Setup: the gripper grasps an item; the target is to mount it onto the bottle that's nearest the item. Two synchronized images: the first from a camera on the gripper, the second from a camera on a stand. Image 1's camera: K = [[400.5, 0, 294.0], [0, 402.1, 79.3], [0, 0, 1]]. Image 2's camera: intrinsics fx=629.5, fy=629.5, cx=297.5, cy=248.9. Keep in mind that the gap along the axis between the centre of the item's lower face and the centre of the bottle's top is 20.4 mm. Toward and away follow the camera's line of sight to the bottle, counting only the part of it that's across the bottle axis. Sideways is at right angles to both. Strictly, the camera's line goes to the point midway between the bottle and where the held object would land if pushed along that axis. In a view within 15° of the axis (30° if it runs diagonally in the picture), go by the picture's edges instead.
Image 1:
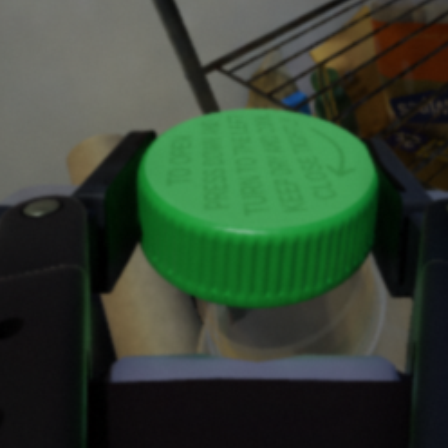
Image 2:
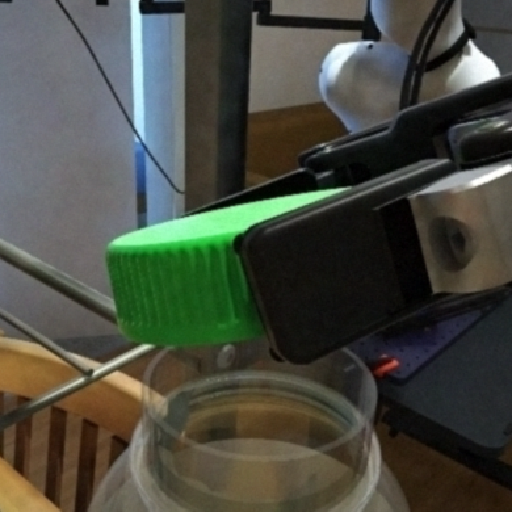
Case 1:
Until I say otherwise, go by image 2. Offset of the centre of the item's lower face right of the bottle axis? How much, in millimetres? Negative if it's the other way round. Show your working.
Leading end at (268,294), bottle at (261,379)
Gap along the axis ≈ 20.4 mm
Pushed straight on, it lands at (263,378)
Its miss has a component of 2.1 px right
Scale that way ≈ 4.65 px/mm
Offset = 2.1 / 4.65 = 0.5 mm
=> 0.5

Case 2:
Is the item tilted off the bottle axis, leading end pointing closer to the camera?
Yes

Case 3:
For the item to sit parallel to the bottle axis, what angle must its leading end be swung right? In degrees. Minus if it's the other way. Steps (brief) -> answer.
Leading end at (268,294)
10 mm back along its center line: (258,246)
If it were straight, that would be at (270,248)
The difference has a component of 12.6 px left
At about 5.05 px/mm, that's 12.6 / 5.05 = 2.5 mm
Its top leans asin(2.5 / 10) = 14° that way, so its leading end points right
=> -14

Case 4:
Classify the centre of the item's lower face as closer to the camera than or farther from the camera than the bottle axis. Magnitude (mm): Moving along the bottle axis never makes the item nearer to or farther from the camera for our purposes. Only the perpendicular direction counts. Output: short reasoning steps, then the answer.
Image 2: leading end at (268,294), bottle at (261,379)
Image 1: leading end at (259,210), bottle at (279,259)
Let g be the gap along the axis, d the offset away from image 2's camera, and s the offset to the right in image 2
s ≈ 0.5 mm
In image 2 it looks 17.0 mm out along the axis: 0.82 g + 0.57 d = 17.0
In image 1 it looks 12.6 mm out along the axis: 0.64 g - 0.46 d - 0.62 s = 12.6
Solving: g = 20.5 mm, d = 0.4 mm
=> 0.4 mm farther
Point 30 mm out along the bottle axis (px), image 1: (248,182)
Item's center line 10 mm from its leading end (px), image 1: (261,177)
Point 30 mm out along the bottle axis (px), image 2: (268,251)
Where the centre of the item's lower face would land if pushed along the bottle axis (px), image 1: (280,260)
